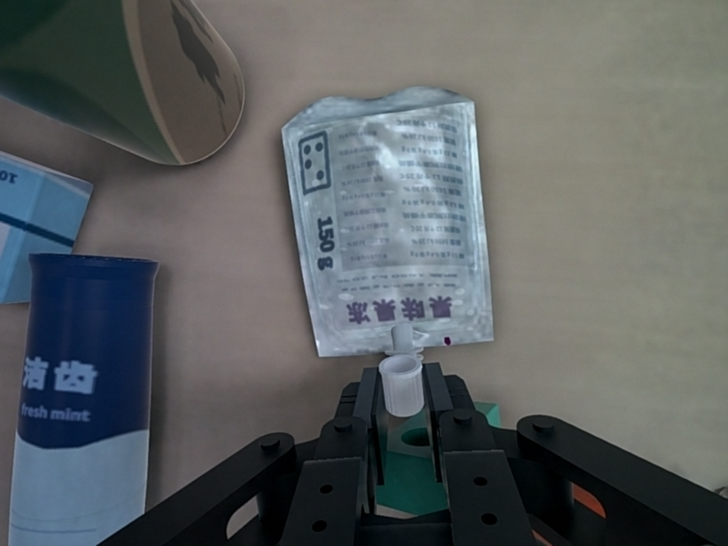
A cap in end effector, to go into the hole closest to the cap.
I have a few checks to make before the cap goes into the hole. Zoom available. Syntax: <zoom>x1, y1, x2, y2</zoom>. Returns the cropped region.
<zoom>340, 310, 490, 460</zoom>
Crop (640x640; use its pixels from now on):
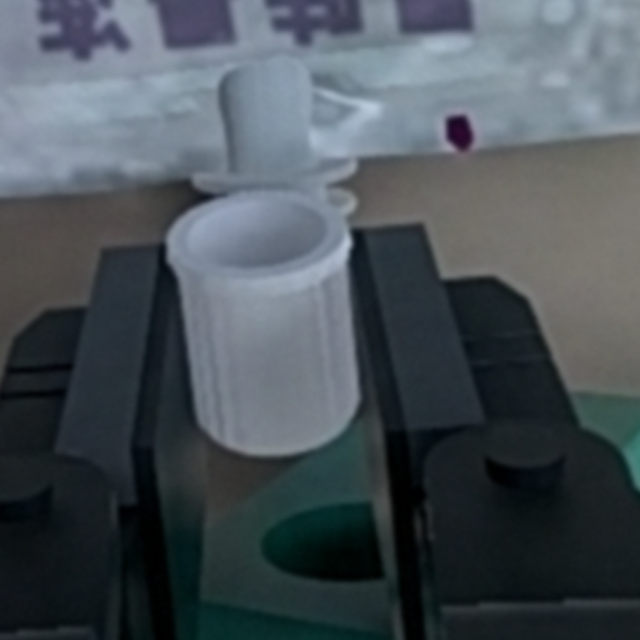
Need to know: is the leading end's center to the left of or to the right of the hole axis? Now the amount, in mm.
Left, 5 mm
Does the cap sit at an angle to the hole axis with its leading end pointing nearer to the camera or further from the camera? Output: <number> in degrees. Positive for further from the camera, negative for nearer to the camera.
15
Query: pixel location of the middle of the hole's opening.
[356, 540]
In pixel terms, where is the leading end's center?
[277, 415]
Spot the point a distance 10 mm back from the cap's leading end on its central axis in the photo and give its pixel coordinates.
[265, 309]
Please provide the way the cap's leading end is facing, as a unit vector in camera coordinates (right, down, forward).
[0.12, 0.96, 0.25]
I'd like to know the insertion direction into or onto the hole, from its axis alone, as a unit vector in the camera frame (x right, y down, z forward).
[0.11, 0.99, 0.00]
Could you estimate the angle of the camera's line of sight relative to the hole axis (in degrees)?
68°
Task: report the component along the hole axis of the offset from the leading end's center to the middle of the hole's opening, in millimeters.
11 mm
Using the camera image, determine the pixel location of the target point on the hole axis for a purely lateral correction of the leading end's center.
[342, 409]
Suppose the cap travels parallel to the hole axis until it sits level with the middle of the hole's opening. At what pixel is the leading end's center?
[291, 545]
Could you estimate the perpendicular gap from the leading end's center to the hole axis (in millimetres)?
5 mm
